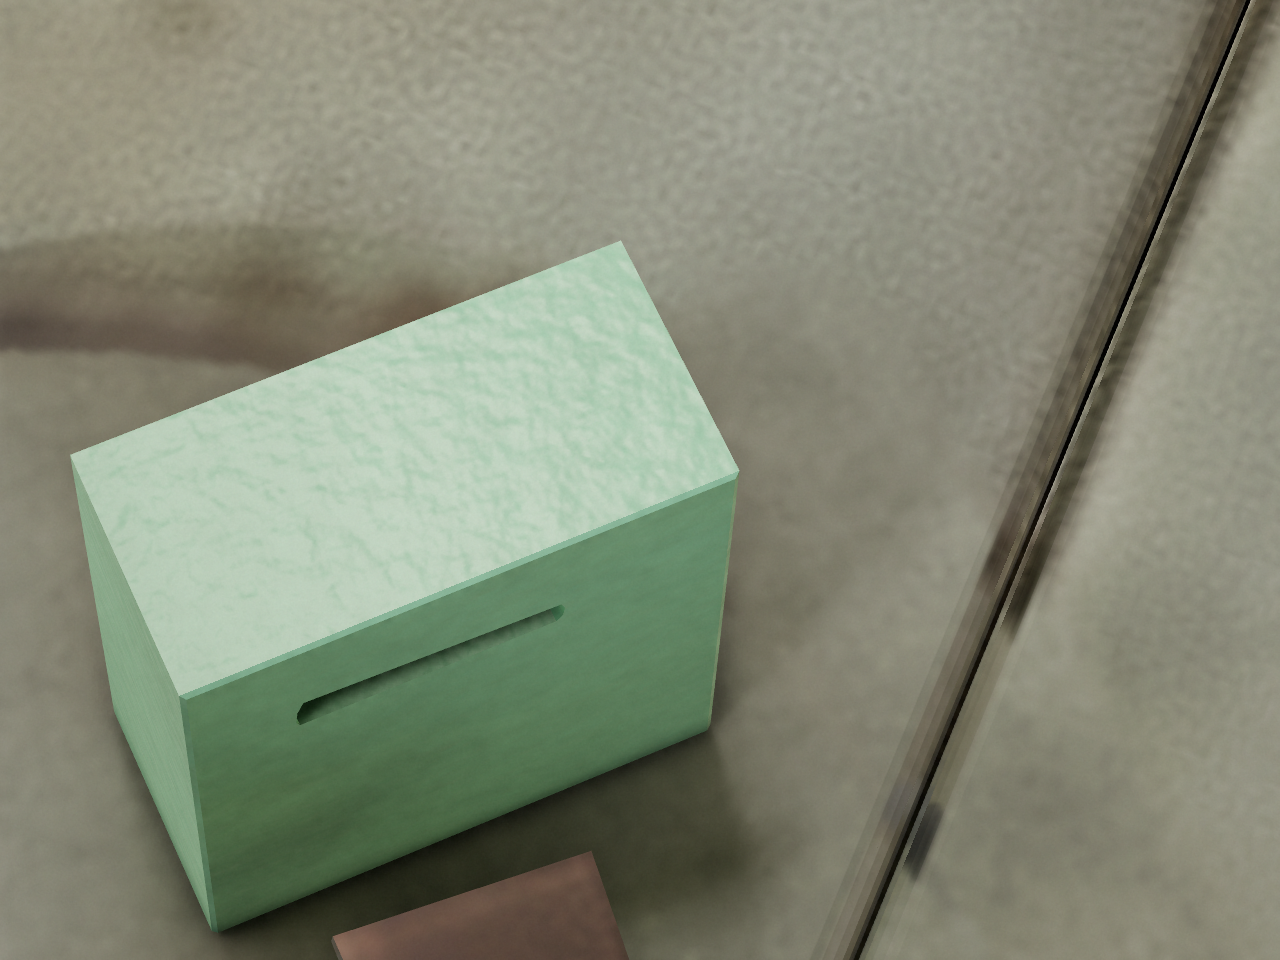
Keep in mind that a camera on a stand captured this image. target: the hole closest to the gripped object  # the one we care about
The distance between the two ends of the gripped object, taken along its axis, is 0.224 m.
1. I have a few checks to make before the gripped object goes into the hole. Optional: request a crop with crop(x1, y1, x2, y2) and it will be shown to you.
crop(0, 180, 780, 960)
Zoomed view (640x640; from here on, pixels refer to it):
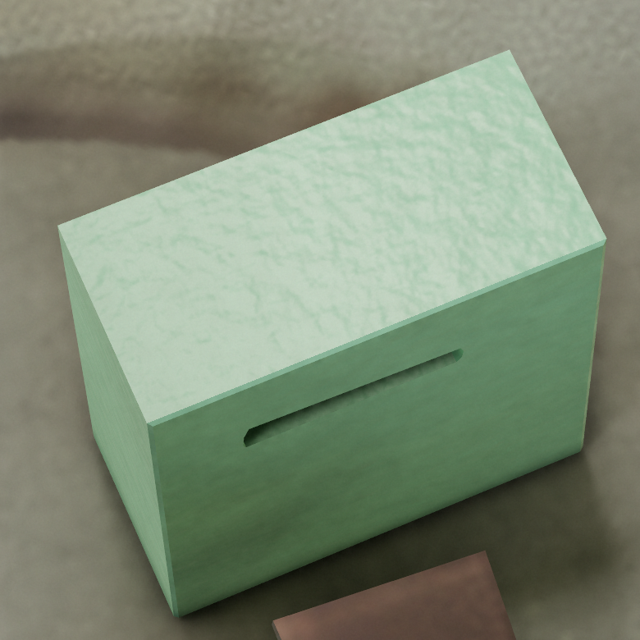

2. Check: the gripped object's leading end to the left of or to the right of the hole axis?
left

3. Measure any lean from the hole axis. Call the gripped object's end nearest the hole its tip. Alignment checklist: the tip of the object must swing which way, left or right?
left

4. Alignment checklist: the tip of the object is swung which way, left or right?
right

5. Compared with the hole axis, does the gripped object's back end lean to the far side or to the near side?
far side

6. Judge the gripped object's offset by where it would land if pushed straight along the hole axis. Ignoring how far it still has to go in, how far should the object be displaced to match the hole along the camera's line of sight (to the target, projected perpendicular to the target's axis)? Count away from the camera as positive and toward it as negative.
+1.2 mm
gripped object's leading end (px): [378, 586]
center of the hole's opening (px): [353, 395]
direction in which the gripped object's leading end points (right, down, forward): [-0.35, -0.87, 0.34]

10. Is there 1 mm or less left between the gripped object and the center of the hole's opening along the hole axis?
no
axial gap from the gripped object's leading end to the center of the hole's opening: 27.3 mm
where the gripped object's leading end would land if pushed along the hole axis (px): [299, 417]
